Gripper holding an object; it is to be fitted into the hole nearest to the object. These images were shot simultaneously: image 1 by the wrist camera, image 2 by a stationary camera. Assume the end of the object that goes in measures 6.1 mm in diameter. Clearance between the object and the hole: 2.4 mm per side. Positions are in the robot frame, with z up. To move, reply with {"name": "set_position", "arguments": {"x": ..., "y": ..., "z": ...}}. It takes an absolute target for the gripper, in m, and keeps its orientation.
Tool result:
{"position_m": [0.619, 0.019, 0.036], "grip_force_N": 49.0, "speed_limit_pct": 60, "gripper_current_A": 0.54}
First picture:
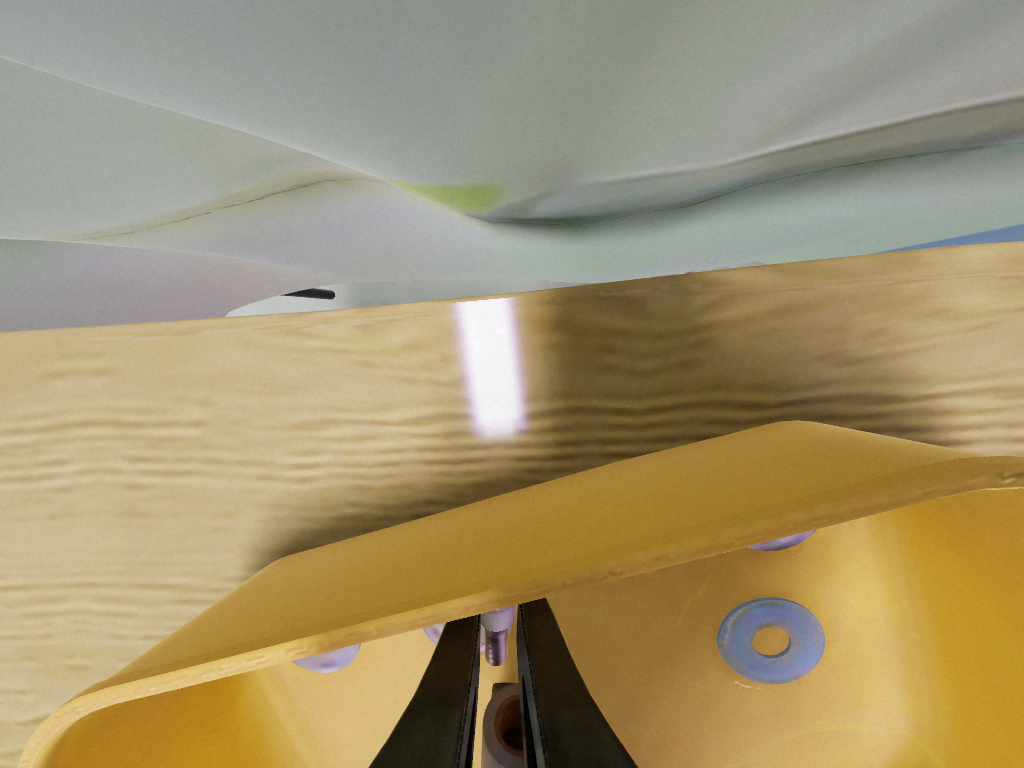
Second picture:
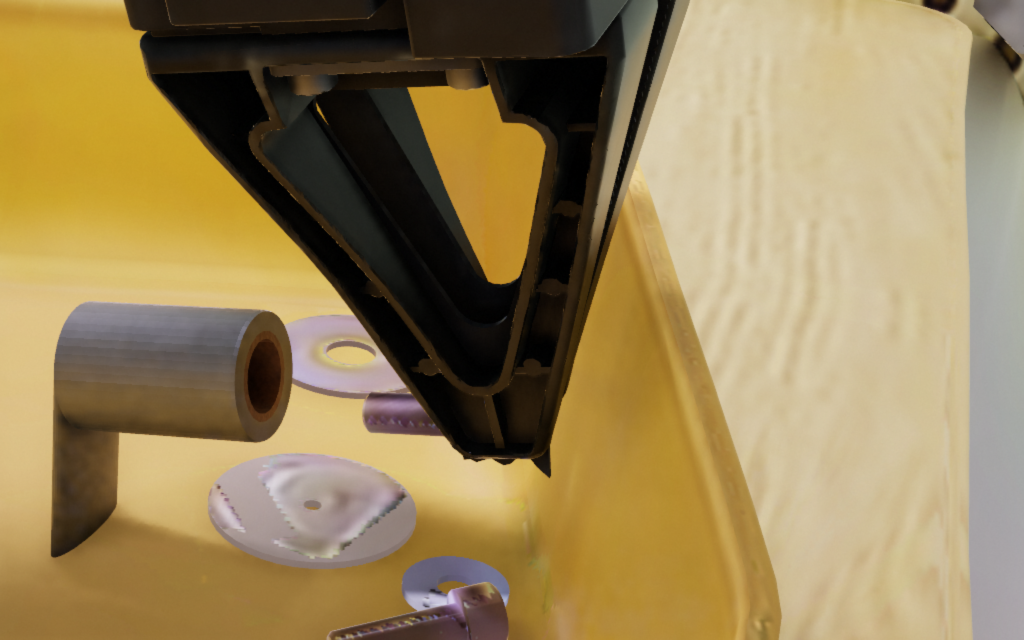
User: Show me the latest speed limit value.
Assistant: 60%
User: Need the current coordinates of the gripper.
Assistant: [0.619, 0.019, 0.036]
